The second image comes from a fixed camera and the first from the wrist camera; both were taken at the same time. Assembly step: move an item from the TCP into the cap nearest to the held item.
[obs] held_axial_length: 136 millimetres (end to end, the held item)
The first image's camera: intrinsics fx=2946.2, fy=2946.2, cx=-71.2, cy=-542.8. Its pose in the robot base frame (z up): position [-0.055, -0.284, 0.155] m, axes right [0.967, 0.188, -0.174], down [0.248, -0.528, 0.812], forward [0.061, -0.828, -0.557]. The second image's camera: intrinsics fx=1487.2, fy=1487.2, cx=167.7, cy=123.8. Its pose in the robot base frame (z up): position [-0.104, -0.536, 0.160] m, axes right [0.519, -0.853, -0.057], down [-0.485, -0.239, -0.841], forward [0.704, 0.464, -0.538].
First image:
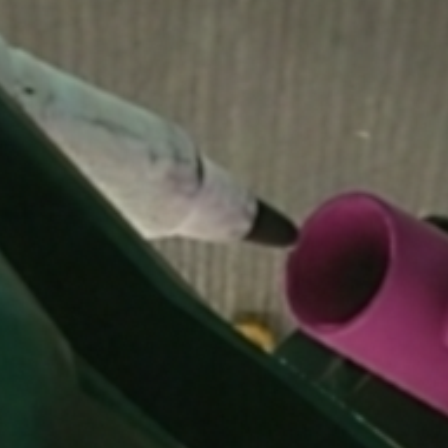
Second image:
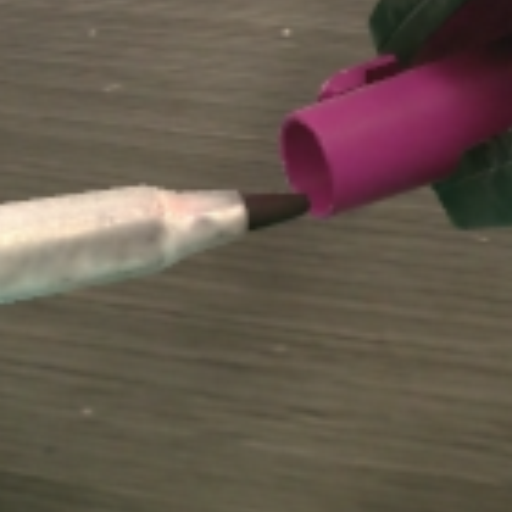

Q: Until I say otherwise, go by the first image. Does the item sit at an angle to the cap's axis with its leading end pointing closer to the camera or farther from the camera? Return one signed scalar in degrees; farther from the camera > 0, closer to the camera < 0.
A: 8
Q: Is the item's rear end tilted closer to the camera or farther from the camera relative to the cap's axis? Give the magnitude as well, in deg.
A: 8° closer
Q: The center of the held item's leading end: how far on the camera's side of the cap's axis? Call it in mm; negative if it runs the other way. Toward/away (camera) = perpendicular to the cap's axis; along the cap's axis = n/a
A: -3.6
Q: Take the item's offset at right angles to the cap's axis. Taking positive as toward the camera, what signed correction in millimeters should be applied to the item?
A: +3.6 mm
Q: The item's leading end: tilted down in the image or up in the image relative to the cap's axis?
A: up
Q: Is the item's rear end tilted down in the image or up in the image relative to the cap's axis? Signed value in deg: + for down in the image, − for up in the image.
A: 5
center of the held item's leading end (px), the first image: (294, 238)
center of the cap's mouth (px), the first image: (339, 261)
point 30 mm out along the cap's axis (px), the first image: (45, 94)
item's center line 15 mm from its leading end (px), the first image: (165, 184)
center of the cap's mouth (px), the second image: (305, 167)
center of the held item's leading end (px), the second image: (310, 202)
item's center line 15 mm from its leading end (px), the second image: (161, 227)
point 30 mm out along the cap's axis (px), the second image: (14, 269)
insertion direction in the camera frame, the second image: [0.89, -0.29, 0.34]
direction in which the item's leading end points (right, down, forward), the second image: [0.93, -0.13, 0.34]
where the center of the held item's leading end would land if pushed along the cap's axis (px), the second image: (323, 197)
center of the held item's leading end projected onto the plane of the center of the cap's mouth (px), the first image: (307, 245)
